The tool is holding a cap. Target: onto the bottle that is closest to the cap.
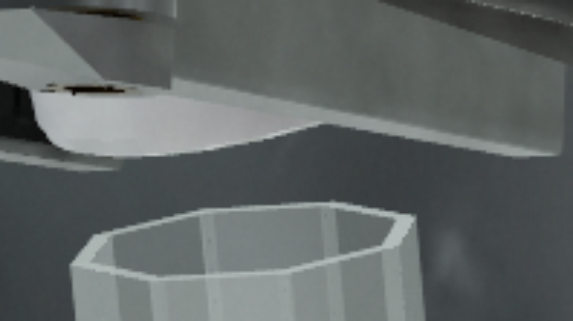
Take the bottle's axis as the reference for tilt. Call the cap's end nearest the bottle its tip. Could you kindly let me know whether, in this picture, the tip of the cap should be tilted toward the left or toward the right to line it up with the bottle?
The tip should be tilted toward the left.

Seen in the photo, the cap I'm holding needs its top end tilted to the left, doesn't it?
No

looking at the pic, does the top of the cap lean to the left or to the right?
left

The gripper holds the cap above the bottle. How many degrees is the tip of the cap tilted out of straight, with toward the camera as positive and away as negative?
-3°

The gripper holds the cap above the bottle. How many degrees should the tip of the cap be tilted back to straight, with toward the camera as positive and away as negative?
+3°

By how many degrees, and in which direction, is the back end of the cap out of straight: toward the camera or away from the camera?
3°, toward the camera

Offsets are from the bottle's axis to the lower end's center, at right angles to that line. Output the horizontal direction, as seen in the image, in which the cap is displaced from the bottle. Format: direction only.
right

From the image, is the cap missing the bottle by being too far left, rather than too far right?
No

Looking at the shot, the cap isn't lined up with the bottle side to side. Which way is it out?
Right
